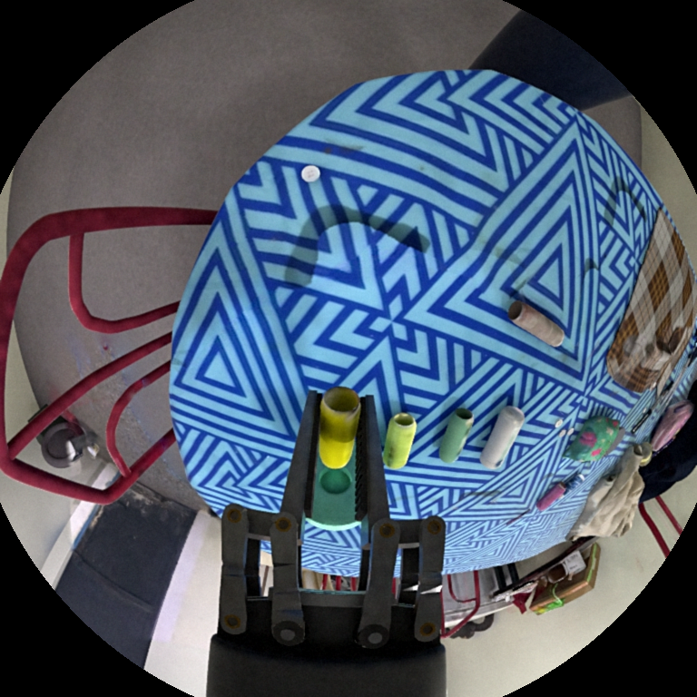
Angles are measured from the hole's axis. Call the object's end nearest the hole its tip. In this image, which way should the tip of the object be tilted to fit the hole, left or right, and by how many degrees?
Right, 3 degrees
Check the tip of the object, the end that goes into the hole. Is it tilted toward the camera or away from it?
Toward the camera
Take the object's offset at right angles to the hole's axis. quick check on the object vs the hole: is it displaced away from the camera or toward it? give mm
away from the camera, 3.2 mm
